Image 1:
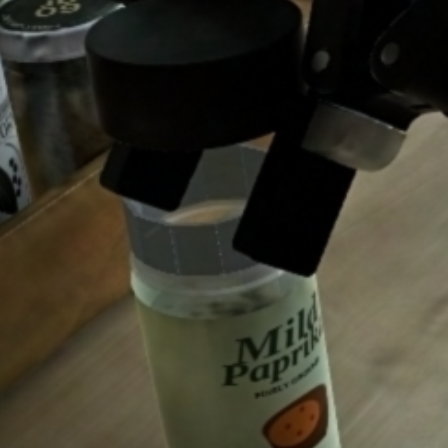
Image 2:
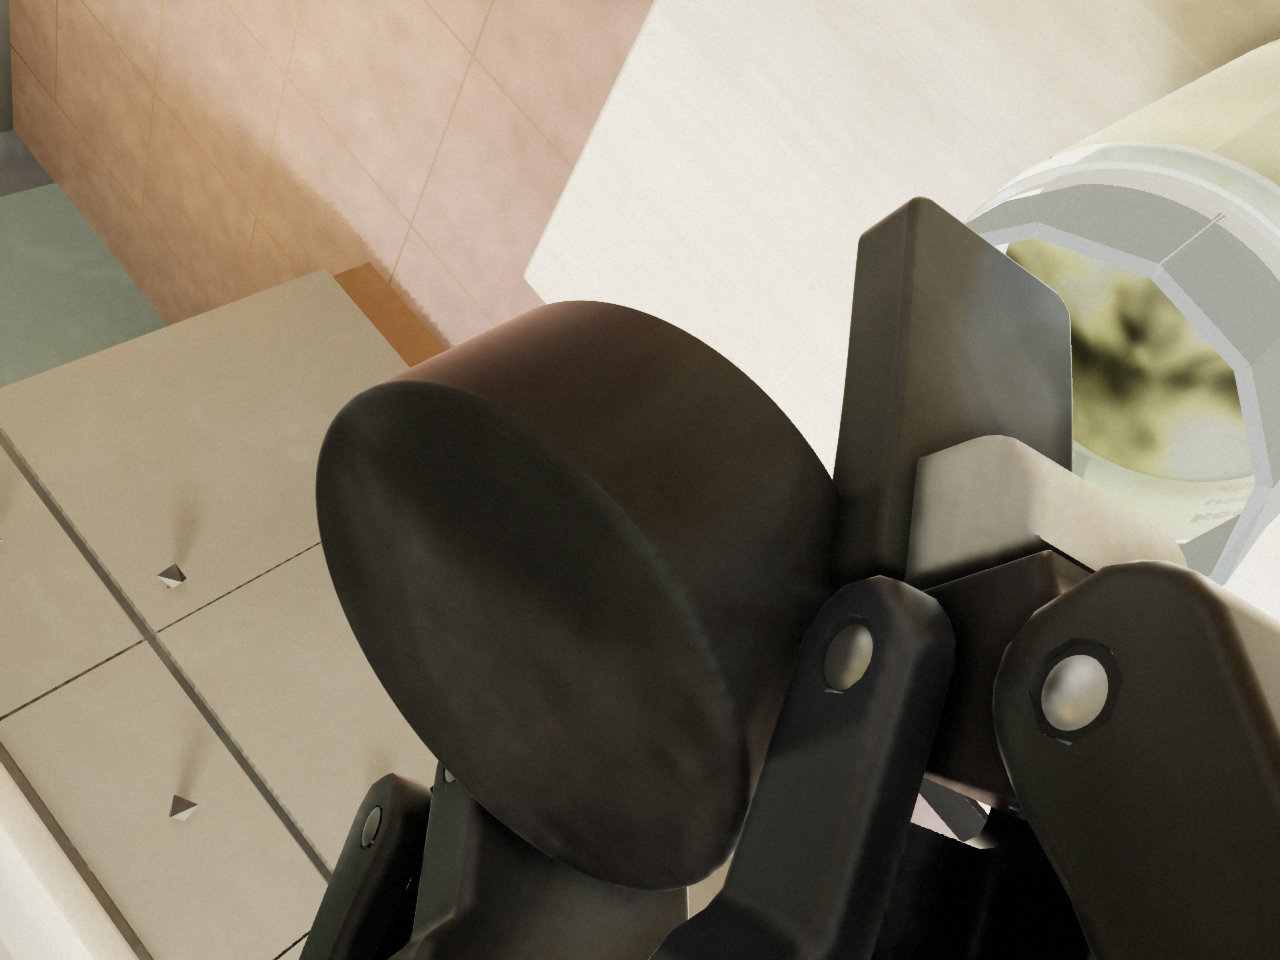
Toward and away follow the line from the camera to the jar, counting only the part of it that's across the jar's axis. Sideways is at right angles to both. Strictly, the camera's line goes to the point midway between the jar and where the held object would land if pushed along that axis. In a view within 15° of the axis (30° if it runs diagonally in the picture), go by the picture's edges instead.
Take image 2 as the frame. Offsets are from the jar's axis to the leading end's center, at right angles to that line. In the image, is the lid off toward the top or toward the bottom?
Top

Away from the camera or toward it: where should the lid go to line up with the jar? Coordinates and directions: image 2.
Toward it

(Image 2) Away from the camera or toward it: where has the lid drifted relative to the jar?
Away from it

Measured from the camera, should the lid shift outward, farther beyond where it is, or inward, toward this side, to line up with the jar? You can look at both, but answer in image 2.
Inward

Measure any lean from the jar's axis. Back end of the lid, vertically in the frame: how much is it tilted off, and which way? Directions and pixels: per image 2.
2°, down
